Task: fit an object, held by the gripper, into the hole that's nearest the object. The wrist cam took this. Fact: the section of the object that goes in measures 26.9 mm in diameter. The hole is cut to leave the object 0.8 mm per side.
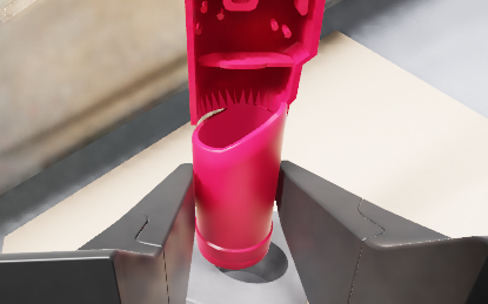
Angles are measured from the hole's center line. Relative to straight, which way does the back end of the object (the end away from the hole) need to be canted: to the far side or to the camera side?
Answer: Far side
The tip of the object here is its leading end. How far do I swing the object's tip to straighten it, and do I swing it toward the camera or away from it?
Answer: 14°, toward the camera
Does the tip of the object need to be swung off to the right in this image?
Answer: No.
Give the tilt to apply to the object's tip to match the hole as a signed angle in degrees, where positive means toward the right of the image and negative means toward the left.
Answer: -3°
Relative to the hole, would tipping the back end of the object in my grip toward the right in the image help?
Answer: Yes
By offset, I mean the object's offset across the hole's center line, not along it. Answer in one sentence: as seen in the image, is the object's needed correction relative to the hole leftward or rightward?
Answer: Its needed correction is rightward.
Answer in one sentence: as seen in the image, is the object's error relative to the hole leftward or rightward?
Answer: Its error is leftward.
